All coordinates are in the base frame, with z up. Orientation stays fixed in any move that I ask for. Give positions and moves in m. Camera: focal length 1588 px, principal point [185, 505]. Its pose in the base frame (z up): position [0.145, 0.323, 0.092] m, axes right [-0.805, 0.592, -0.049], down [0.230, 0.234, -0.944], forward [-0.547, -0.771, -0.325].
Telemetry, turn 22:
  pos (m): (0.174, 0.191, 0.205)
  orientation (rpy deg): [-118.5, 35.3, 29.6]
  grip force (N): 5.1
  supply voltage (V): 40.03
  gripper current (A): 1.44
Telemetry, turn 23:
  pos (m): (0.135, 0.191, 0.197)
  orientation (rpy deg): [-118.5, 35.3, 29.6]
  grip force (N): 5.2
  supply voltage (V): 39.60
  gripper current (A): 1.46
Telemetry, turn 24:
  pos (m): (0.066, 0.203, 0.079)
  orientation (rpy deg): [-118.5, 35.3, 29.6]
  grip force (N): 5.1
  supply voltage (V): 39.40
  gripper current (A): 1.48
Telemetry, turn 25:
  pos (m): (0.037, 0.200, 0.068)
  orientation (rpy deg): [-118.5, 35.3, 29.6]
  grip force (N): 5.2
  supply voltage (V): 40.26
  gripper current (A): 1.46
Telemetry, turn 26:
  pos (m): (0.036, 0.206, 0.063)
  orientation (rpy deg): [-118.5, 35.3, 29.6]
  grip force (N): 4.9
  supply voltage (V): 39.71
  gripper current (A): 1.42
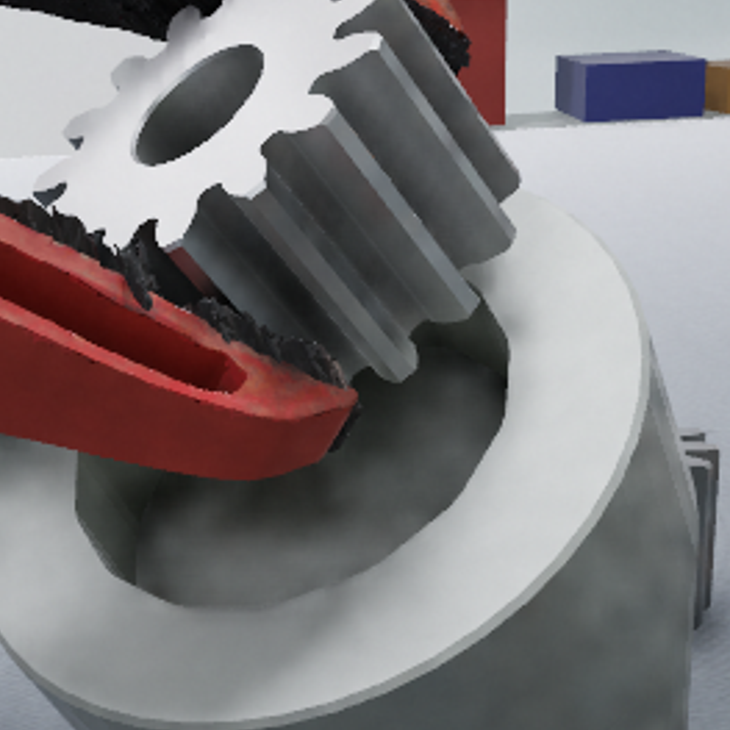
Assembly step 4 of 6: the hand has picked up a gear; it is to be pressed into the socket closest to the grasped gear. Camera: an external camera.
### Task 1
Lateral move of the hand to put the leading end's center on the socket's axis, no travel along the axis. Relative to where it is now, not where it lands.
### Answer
(0.012, 0.001, -0.008)
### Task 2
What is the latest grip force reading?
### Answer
4.9 N
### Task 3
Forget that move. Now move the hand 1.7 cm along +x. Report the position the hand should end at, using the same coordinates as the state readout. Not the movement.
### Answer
(0.053, 0.206, 0.063)
